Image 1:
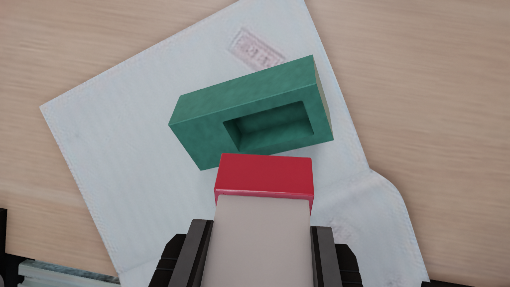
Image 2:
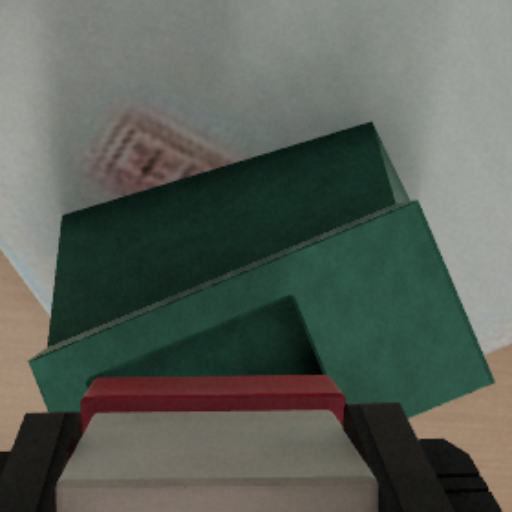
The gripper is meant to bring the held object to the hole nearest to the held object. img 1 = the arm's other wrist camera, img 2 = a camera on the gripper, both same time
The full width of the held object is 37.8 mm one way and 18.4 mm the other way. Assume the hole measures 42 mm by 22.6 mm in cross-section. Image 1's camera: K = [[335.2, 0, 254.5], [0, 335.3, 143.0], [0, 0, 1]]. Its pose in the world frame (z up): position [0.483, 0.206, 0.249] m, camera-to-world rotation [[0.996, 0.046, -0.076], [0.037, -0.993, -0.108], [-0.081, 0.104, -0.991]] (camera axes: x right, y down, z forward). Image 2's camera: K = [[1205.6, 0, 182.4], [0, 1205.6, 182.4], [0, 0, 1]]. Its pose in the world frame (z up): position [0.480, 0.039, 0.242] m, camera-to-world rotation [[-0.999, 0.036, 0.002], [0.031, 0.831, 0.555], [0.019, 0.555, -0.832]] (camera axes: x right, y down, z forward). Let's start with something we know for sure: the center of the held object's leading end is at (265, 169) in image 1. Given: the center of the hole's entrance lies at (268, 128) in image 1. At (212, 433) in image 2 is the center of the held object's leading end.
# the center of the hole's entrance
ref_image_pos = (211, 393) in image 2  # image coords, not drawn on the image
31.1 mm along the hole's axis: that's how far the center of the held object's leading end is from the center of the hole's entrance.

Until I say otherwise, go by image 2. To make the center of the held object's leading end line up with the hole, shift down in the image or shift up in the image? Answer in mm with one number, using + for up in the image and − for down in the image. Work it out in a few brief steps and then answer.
Leading end at (212, 433), hole at (211, 393)
Gap along the axis ≈ 31.1 mm
Pushed straight in, it lands at (212, 405)
Its miss has a component of 12.7 px down in the image
Scale that way ≈ 5.44 px/mm
Offset = 12.7 / 5.44 = 2.3 mm
So: +2.3

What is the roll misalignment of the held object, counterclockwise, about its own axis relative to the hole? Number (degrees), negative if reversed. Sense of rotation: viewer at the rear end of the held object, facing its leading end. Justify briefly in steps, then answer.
Across its leading end, its midline runs from (94, 434) to (331, 432)
Matched to the hole, that would run from (102, 478) to (322, 388)
So it's rolled about 22° clockwise
So: -22

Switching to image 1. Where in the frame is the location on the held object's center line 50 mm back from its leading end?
(258, 280)

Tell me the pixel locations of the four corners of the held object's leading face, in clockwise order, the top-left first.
(221, 151), (311, 156), (306, 186), (223, 181)

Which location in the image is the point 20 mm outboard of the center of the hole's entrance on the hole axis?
(266, 155)

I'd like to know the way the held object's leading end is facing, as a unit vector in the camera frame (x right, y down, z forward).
[0.07, -0.66, 0.75]

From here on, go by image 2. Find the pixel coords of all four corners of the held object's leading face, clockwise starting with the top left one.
(93, 377), (330, 374), (332, 490), (94, 493)

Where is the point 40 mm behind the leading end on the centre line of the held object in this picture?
(215, 492)

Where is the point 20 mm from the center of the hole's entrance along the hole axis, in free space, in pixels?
(211, 408)

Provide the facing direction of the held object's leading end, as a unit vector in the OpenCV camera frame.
[0.02, 0.02, 1.00]

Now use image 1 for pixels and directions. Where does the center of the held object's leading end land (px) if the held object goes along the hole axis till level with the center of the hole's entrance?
(268, 124)

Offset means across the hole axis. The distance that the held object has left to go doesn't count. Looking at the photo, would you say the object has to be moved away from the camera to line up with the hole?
Yes
